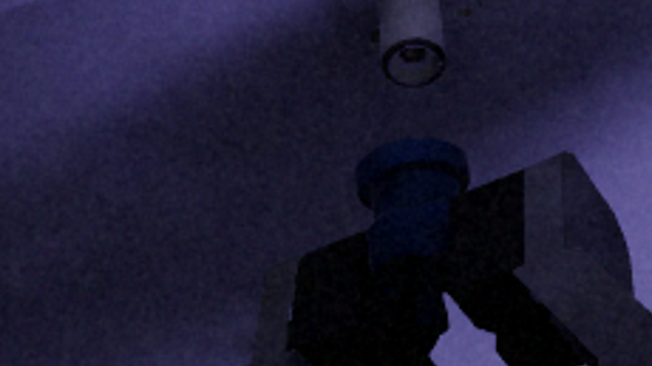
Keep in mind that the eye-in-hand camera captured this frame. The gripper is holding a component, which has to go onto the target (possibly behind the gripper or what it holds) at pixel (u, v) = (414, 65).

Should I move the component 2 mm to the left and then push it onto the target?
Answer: No. That move goes the wrong way. Tilt the component's back end 3° to the left and 13° toward the viewer, pivoting on its leading end. Shift the component 2 mm to the right. Then push it straight on.
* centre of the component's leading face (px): [410, 166]
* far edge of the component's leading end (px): [412, 194]
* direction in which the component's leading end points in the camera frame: [-0.11, -0.86, 0.50]
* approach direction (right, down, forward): [-0.05, -0.73, 0.68]
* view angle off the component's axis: 59°
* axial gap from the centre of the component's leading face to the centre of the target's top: 18 mm
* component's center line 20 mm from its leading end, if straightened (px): [422, 296]
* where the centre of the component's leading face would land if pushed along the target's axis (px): [401, 66]
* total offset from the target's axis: 2 mm
